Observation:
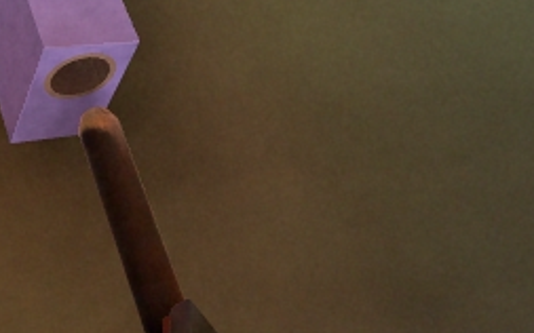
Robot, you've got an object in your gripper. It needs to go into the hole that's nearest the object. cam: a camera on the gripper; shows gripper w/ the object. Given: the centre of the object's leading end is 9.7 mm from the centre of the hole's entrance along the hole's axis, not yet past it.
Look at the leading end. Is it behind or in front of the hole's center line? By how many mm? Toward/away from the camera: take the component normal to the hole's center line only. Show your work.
Leading end at [94, 114], hole at [80, 76]
Gap along the axis ≈ 9.7 mm
Pushed straight in, it lands at [84, 86]
Its miss has a component of 10.3 px away from the viewer
Scale that way ≈ 1.87 px/mm
Offset = 10.3 / 1.87 = 5.5 mm
=> 5.5 mm behind
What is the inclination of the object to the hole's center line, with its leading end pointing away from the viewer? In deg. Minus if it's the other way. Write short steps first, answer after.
If it were straight, the object would be seen about 61° from end-on
It's seen about 61° from end-on
Its rear end leans 61 - 61 = 0°
=> 0
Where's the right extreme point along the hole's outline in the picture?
[110, 65]
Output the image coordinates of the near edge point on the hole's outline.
[74, 60]
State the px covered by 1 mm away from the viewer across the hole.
1.9
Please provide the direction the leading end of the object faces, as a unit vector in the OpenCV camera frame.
[-0.30, -0.79, 0.54]
